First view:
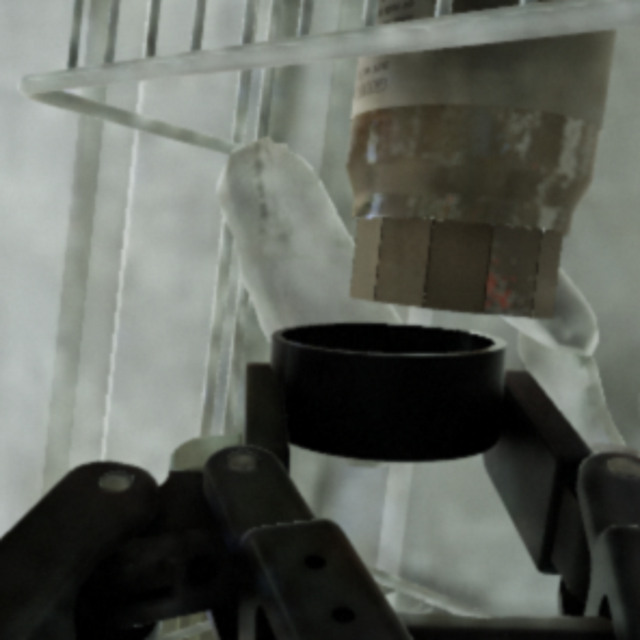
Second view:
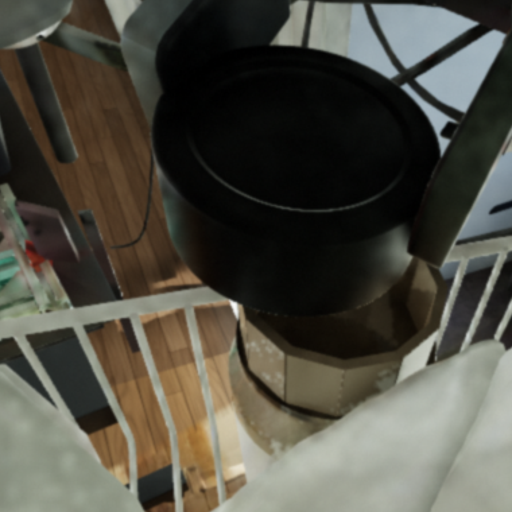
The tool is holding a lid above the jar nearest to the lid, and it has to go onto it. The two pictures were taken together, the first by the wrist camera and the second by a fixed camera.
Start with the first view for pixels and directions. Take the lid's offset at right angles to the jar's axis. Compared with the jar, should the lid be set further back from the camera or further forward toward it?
Further back
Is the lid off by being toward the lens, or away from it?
Toward the lens, 6.4 mm.
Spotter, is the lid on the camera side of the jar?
Yes
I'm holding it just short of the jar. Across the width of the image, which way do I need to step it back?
To the right.
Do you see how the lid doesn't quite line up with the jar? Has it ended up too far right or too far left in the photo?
It's ended up too far left.
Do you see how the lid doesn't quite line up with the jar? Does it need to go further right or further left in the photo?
It needs to go further right.
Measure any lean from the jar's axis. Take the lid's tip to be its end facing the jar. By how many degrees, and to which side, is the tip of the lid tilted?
4° to the left
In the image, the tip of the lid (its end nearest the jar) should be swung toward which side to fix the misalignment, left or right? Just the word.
right
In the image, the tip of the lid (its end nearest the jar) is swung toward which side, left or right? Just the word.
left
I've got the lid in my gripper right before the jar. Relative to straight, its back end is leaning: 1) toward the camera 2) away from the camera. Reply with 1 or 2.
2
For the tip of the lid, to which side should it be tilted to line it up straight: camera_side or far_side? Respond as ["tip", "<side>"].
["tip", "far_side"]
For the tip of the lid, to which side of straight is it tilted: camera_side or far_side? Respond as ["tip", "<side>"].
["tip", "camera_side"]
